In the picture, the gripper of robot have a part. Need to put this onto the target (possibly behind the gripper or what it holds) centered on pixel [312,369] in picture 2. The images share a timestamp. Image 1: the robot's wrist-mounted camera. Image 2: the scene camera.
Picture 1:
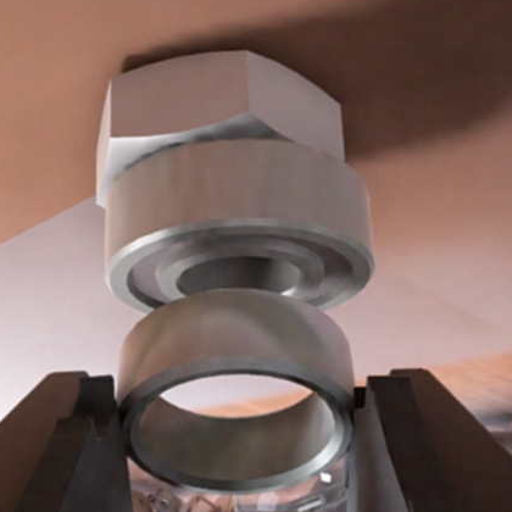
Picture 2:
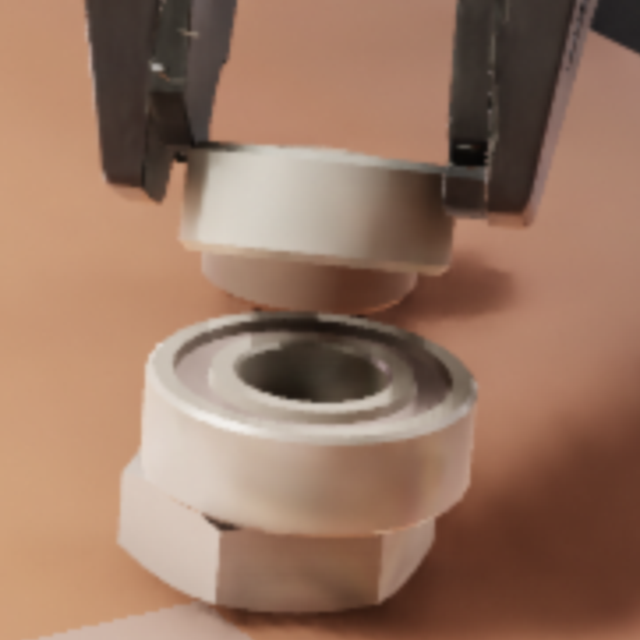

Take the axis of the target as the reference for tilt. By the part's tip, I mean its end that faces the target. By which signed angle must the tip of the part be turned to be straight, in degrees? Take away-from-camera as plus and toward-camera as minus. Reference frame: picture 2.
+20°

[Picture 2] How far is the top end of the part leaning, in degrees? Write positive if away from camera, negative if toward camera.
+20°

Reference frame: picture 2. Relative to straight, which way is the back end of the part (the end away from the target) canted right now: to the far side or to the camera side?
Far side

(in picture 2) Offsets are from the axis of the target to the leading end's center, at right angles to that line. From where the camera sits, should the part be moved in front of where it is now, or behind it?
in front

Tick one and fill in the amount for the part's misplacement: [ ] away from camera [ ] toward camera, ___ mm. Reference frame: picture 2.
Away from camera, 1 mm

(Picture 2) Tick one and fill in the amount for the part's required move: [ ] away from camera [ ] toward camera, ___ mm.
Toward camera, 1 mm

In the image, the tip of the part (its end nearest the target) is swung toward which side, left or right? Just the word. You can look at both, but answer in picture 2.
left

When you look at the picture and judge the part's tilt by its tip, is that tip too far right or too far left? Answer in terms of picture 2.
The tip is too far left.

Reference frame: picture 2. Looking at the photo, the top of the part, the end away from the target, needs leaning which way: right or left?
left
